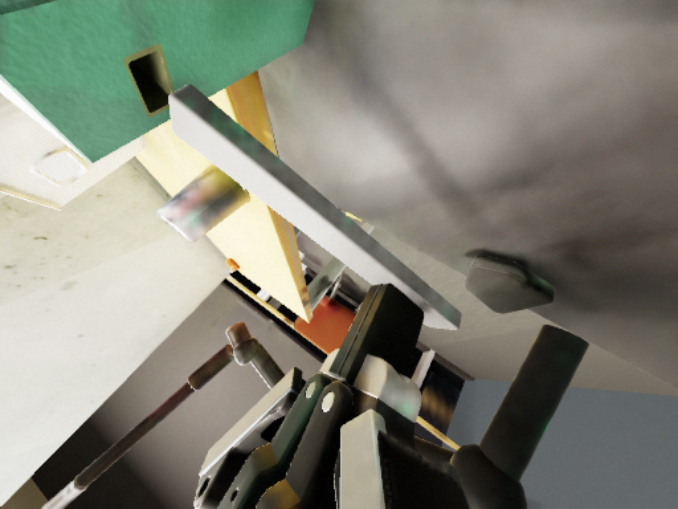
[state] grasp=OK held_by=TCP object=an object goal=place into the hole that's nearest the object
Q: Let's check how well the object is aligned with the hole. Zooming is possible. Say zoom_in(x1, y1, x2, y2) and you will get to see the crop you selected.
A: zoom_in(50, 0, 390, 340)
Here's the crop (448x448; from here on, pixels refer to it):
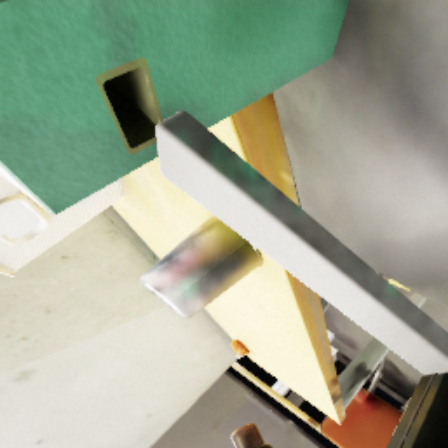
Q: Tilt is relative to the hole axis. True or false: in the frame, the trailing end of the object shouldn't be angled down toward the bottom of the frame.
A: False
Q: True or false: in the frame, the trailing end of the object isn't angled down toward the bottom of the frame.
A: True
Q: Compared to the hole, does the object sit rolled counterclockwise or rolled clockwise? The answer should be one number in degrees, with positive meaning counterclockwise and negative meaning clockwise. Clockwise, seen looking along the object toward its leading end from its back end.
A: -6
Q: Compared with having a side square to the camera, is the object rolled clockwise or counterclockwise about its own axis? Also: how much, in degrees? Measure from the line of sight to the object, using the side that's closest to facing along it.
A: 32° clockwise
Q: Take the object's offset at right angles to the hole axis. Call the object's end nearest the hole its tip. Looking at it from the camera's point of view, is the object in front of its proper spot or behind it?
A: front
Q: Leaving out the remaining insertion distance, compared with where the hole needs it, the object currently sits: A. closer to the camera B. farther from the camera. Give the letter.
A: A
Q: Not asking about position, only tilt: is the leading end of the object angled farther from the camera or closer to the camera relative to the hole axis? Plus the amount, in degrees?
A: 3° closer
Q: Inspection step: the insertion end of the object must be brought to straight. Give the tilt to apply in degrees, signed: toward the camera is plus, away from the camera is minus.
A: -3°
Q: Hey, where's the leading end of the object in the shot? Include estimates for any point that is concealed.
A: (167, 141)
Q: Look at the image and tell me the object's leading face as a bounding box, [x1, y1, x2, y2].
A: [147, 102, 182, 174]
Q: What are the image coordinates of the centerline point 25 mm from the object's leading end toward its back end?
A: (265, 220)
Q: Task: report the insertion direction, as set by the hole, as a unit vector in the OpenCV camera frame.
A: [-0.71, -0.67, -0.23]
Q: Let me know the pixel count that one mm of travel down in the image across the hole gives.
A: 4.6
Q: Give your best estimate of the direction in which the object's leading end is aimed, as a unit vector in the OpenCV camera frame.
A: [-0.76, -0.59, -0.28]
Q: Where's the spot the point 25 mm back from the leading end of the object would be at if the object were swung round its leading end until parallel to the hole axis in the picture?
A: (258, 226)
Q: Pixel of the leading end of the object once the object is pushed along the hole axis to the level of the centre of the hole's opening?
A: (131, 107)
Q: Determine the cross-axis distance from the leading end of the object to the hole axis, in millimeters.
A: 1.6
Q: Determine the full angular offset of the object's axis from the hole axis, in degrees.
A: 6
